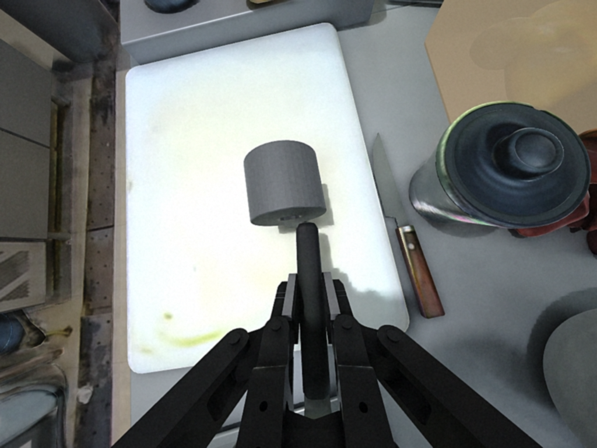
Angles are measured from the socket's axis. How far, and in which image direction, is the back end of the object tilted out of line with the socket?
6° to the left
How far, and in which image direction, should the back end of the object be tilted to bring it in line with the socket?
6° to the right
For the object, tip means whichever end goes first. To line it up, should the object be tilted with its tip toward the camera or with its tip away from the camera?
Tilt it 15° with its tip toward the camera.
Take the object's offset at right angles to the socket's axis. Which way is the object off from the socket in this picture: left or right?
right
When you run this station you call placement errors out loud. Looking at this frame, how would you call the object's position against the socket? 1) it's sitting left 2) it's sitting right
2
